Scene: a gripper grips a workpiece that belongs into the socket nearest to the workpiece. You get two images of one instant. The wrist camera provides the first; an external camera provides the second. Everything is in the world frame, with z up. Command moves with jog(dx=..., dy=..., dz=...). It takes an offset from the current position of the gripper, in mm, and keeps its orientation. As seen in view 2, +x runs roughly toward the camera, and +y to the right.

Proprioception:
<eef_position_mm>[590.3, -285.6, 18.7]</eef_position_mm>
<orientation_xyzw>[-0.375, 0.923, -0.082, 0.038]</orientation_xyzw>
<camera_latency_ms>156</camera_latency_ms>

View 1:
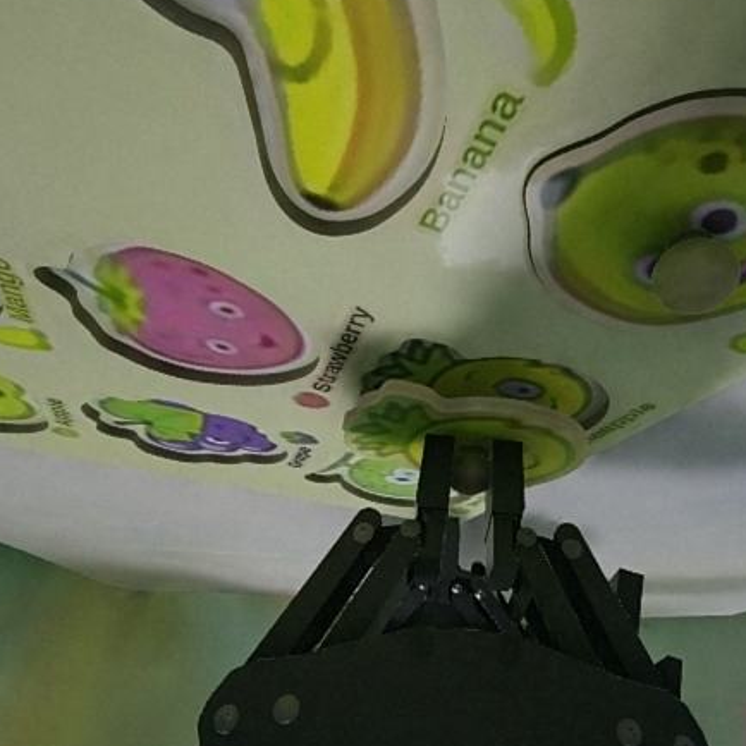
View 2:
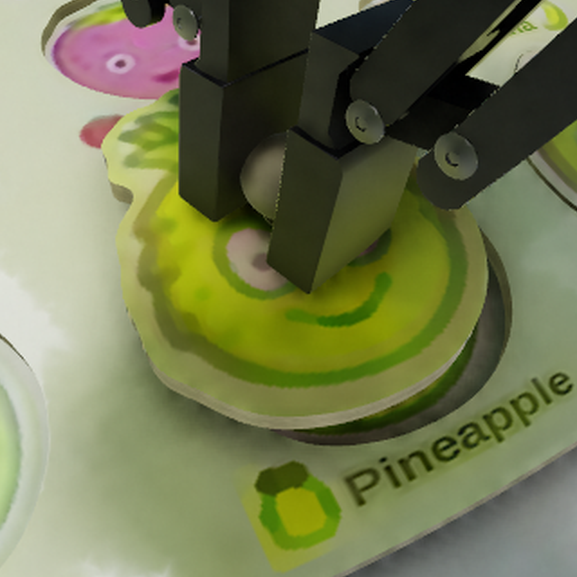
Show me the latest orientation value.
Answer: [-0.375, 0.923, -0.082, 0.038]

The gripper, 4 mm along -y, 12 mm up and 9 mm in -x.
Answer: jog(dx=-9.0, dy=-4.0, dz=12.0)
